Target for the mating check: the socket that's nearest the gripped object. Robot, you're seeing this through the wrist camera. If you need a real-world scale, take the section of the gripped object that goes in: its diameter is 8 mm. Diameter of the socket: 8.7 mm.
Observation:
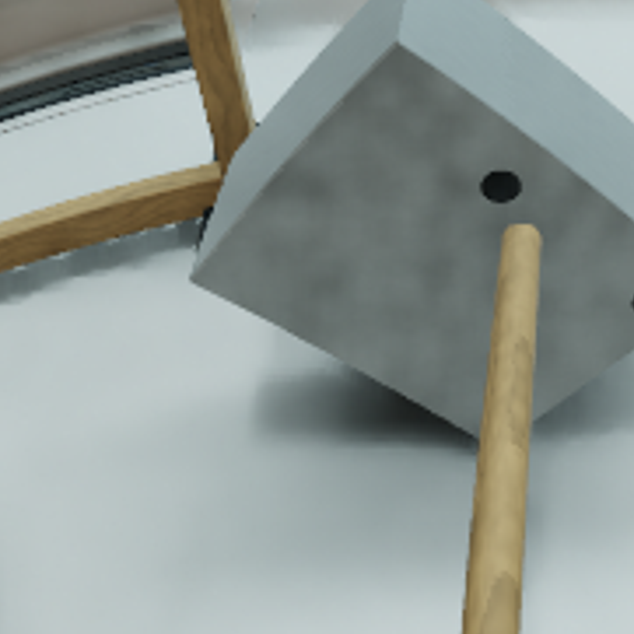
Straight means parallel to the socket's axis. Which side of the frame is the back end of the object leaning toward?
Left
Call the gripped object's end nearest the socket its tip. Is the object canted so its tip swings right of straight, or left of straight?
Right
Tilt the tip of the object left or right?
Left
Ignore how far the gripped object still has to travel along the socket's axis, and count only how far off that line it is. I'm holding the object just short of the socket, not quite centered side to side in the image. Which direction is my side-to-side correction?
Leftward.
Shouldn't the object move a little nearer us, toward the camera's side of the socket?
Yes
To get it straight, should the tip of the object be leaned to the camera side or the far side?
Lean it 5° to the camera side.
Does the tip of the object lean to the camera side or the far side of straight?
It leans to the far side, by 5°.
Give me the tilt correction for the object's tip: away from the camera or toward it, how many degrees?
Toward the camera, 5°
